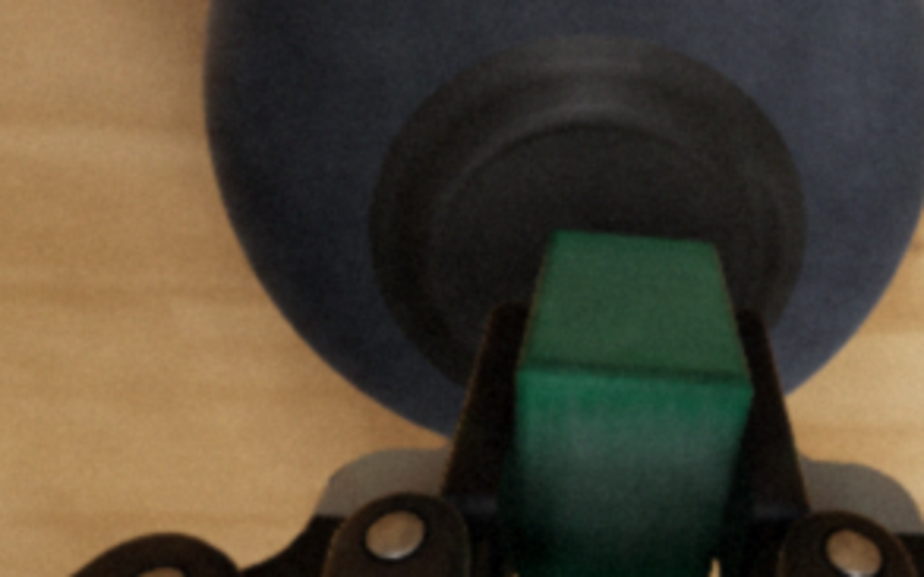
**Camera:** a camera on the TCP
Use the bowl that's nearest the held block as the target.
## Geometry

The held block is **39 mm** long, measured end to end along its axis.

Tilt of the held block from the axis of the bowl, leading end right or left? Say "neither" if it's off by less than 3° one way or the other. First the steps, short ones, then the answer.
Leading end at (624, 332)
30 mm back along its center line: (623, 452)
If it were straight, that would be at (640, 467)
The difference has a component of 16.0 px left
At about 7.65 px/mm, that's 16.0 / 7.65 = 2.1 mm
Its rear end leans asin(2.1 / 30) = 4° that way, so its leading end points right
Answer: Right
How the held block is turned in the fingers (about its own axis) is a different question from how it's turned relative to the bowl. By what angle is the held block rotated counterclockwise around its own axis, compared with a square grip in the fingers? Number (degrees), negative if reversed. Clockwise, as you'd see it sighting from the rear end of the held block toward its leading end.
-2
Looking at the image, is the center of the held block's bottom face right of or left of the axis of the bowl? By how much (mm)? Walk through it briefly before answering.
Leading end at (624, 332), bowl at (594, 272)
Gap along the axis ≈ 16.3 mm
Pushed straight on, it lands at (617, 280)
Its miss has a component of 22.4 px right
Scale that way ≈ 5.44 px/mm
Offset = 22.4 / 5.44 = 4.1 mm
Answer: 4.1 mm right
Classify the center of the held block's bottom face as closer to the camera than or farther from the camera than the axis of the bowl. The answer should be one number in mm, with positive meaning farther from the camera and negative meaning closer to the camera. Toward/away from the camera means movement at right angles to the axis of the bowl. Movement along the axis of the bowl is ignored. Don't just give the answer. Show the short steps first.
Leading end at (624, 332), bowl at (594, 272)
Gap along the axis ≈ 16.3 mm
Pushed straight on, it lands at (617, 280)
Its miss has a component of 10.1 px farther from the camera
Scale that way ≈ 4.65 px/mm
Offset = 10.1 / 4.65 = 2.2 mm
Answer: 2.2
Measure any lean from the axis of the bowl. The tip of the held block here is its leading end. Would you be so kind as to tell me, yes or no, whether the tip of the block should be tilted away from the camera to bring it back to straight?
No
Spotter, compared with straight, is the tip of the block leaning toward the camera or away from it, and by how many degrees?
Away from the camera, 6°
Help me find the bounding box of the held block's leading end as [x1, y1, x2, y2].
[544, 225, 716, 422]
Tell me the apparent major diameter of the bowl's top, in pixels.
368
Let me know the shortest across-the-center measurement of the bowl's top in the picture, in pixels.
318
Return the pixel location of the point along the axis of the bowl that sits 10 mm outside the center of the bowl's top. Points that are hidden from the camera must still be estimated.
(596, 303)
